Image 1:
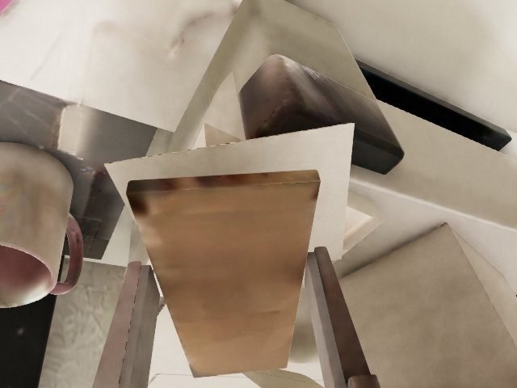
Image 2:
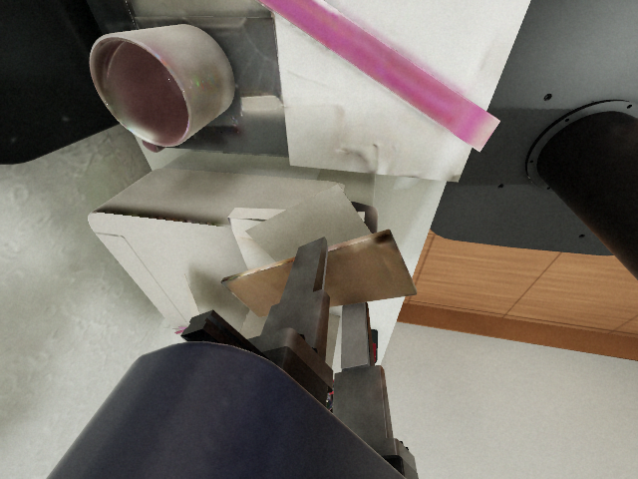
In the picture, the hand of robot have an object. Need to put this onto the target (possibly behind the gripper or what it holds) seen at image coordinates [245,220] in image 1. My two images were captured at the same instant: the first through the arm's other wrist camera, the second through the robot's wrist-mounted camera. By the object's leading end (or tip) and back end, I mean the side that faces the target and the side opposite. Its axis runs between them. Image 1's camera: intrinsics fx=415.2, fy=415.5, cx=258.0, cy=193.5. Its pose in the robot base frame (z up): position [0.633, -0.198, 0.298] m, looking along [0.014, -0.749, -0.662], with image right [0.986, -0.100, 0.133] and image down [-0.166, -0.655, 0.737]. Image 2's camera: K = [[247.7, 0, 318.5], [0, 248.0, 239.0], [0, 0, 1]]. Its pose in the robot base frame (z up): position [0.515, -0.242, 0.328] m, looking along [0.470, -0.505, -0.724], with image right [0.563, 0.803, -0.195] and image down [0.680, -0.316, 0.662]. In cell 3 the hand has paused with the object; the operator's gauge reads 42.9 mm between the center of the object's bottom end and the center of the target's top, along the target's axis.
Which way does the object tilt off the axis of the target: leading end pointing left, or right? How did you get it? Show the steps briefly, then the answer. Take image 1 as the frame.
Leading end at (236, 297)
10 mm back along its center line: (237, 320)
If it were straight, that would be at (238, 320)
The difference has a component of 1.5 px left
At about 2.59 px/mm, that's 1.5 / 2.59 = 0.6 mm
Its back end leans asin(0.6 / 10) = 3° that way, so its leading end points right
Final answer: right
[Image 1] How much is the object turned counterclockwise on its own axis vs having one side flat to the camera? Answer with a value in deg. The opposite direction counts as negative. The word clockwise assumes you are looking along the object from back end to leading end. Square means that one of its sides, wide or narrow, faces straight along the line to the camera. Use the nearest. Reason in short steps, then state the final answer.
Across its leading end, its midline runs from (169, 302) to (301, 292)
Square to the camera, that would run from (169, 301) to (301, 293)
So it's rolled about 2° counterclockwise
Final answer: 2
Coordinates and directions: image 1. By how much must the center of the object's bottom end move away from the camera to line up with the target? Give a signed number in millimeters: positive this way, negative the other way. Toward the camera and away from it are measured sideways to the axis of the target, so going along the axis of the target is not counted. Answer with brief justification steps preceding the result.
Image 1: leading end at (236, 297), target at (245, 220)
Image 2: leading end at (310, 282), target at (320, 251)
Let g be the gap along the axis, d the offset away from image 1's camera, and s the offset to the right in image 1
s ≈ -8.3 mm
In image 1 it looks 30.2 mm out along the axis: 0.79 g + 0.62 d + 0.02 s = 30.2
In image 2 it looks -1.4 mm across the axis (right is positive): -0.74 d + 0.67 s = -1.4
Solving: g = 42.9 mm, d = -5.6 mm
Final answer: 5.6
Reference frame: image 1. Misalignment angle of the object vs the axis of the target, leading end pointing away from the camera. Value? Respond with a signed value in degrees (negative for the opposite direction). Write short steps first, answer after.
Leading end at (236, 297)
10 mm back along its center line: (237, 320)
If it were straight, that would be at (238, 320)
The difference has a component of 0.3 px towards the camera
At about 1.14 px/mm, that's 0.3 / 1.14 = 0.3 mm
Its back end leans asin(0.3 / 10) = 2° that way, so its leading end points away from the camera
Final answer: 2
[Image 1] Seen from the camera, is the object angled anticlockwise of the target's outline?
No
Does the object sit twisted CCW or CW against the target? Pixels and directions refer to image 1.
It sits twisted 5° CW.
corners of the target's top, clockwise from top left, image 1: (102, 164), (355, 122), (342, 259), (169, 288)
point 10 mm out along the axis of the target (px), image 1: (247, 237)
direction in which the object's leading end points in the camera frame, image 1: [-0.07, -0.73, 0.68]
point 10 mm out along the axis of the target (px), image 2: (318, 259)
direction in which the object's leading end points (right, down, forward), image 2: [0.20, -0.61, 0.76]
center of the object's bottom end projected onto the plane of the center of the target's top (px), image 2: (320, 243)
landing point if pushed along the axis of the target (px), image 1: (227, 215)
